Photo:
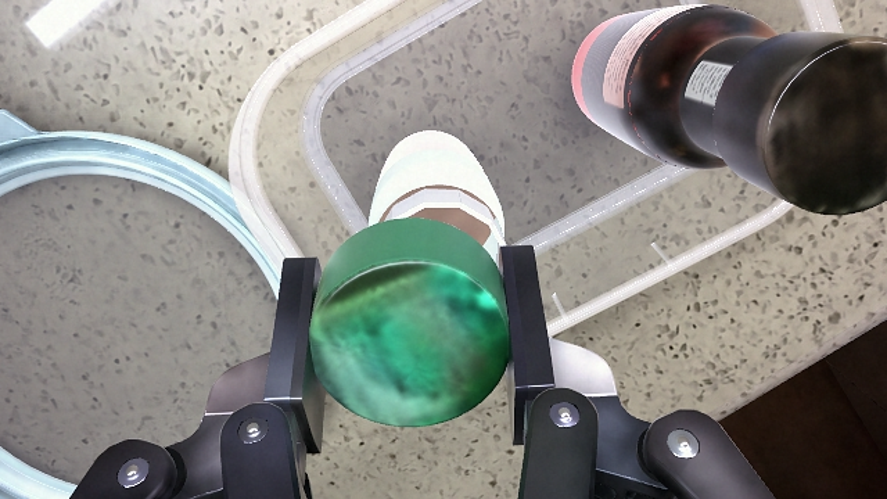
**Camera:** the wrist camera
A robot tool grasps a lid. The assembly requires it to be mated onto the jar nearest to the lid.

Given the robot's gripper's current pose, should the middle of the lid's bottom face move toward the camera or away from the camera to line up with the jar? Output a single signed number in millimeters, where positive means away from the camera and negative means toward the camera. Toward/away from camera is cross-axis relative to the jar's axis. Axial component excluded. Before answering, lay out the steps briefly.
Leading end at [411, 302], jar at [441, 267]
Gap along the axis ≈ 28.9 mm
Pushed straight on, it lands at [412, 259]
Its miss has a component of 9.2 px toward the camera
Scale that way ≈ 3.63 px/mm
Offset = 9.2 / 3.63 = 2.5 mm
Answer: +2.5
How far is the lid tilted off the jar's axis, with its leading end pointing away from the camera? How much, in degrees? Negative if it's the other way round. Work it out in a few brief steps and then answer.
If it were straight, the lid would be seen about 23° from end-on
It's seen about 33° from end-on
Its tail end leans 33 - 23 = 10° away from the camera, so its leading end points toward the camera
Answer: -10
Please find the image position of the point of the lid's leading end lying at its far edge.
[415, 377]
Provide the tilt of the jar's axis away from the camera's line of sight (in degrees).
20°
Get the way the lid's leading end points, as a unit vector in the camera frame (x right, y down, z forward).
[-0.02, -0.48, 0.88]
